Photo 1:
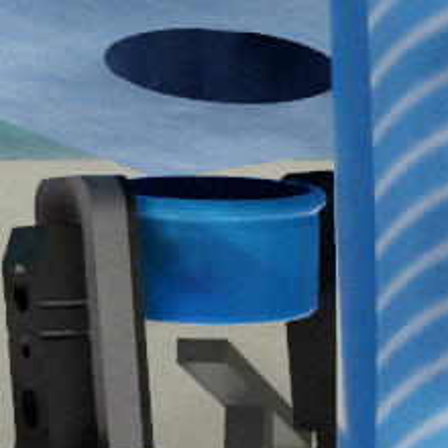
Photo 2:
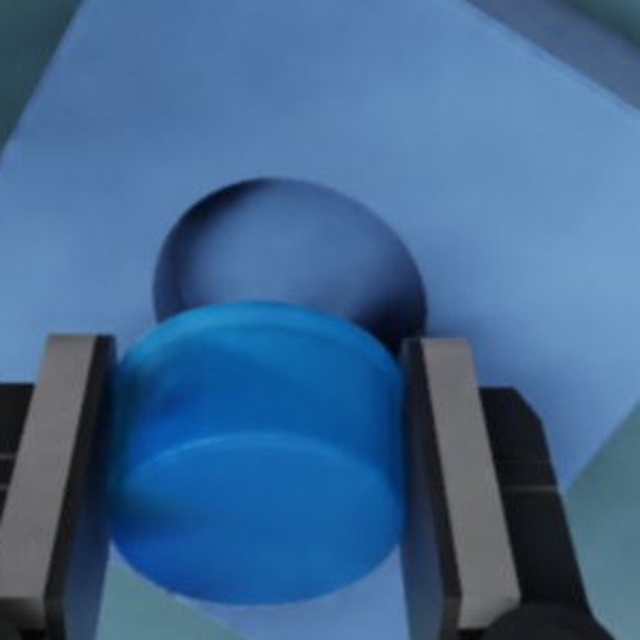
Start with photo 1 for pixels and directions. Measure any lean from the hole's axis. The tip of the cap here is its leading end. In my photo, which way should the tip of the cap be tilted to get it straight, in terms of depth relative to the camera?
Away from the camera
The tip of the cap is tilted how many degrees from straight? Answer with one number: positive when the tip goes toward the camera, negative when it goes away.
+20.3°
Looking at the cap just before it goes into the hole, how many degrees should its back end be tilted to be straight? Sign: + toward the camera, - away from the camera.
+20.3°
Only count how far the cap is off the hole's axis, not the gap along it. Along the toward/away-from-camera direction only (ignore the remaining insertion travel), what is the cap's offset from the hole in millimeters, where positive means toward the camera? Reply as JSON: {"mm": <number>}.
{"mm": -2.5}
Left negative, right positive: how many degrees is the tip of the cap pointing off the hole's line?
-2.2°
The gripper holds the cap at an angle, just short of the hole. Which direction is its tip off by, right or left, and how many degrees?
Left, 2.2 degrees
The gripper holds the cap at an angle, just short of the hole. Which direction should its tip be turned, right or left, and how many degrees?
Right, 2.2 degrees
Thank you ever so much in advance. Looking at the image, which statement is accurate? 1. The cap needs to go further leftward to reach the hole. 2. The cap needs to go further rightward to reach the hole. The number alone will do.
2
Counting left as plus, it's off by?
1.3 mm
